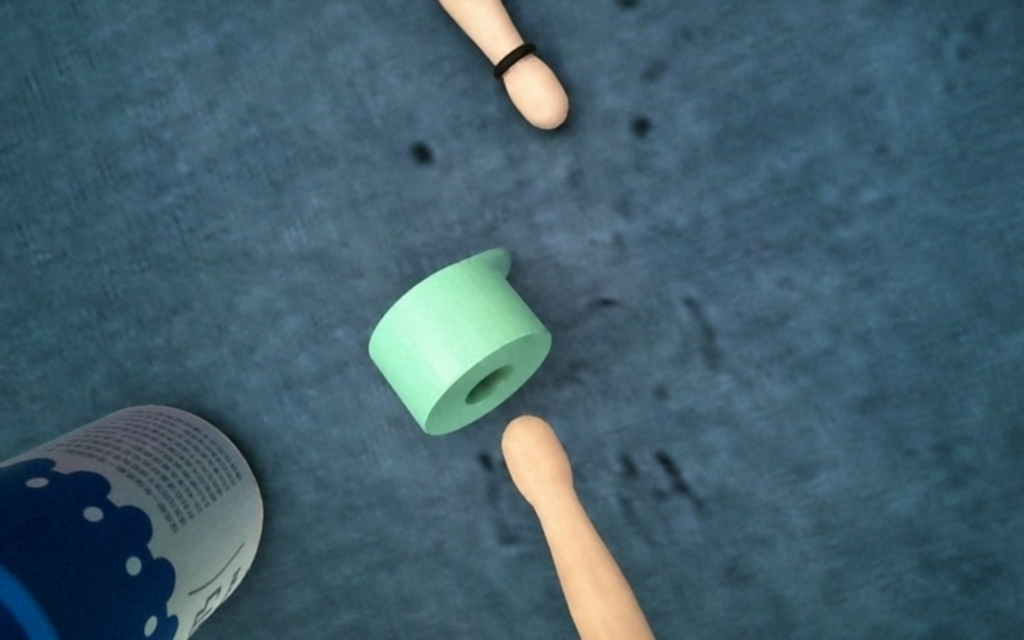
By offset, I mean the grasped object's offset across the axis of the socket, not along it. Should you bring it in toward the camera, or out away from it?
Out away from it
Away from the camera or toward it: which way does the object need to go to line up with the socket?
away
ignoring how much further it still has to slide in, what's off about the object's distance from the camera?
it's too close
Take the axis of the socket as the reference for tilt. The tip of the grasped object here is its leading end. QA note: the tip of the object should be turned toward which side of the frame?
Left
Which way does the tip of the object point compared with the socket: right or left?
Right
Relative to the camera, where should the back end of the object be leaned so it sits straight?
Toward the camera
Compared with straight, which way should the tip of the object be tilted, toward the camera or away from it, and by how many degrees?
Away from the camera, 9°
